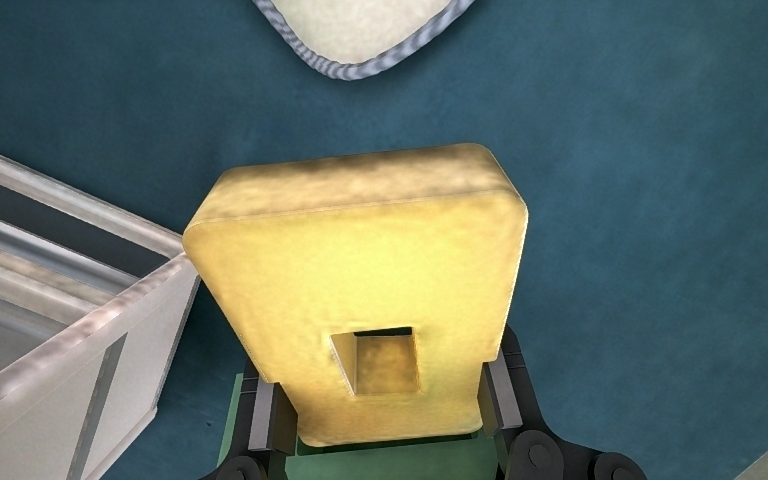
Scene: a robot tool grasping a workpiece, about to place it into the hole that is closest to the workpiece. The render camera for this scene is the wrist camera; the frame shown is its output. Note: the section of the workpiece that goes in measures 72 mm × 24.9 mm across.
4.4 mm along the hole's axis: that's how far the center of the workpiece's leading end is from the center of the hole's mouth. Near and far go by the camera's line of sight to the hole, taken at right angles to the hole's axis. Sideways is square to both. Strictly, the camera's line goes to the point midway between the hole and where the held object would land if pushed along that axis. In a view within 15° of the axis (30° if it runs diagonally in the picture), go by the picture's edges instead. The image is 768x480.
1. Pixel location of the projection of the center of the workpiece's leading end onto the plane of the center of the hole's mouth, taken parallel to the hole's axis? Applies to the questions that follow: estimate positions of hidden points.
(393,412)
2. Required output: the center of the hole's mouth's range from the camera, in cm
17.0 cm
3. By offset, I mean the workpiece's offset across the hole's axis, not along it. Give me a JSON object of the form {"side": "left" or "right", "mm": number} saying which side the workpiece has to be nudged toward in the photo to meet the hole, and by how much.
{"side": "left", "mm": 2.6}
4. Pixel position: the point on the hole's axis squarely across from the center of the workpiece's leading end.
(382,405)
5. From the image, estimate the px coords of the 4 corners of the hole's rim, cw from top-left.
(302,382), (463,364), (479,438), (296,456)
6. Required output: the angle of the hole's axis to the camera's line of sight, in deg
16.1°
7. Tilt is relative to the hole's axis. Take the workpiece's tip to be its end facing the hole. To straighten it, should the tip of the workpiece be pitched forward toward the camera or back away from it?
The tip should be pitched back away from the camera.
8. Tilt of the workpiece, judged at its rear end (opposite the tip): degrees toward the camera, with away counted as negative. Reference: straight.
-7.3°
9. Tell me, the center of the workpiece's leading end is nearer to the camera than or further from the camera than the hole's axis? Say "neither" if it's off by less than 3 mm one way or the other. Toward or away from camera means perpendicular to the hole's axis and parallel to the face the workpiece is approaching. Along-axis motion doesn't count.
nearer
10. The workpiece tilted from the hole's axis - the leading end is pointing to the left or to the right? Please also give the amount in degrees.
left, 8.3°
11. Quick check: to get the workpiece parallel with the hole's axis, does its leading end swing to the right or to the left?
right
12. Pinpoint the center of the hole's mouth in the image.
(383,408)
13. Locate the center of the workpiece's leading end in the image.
(391,410)
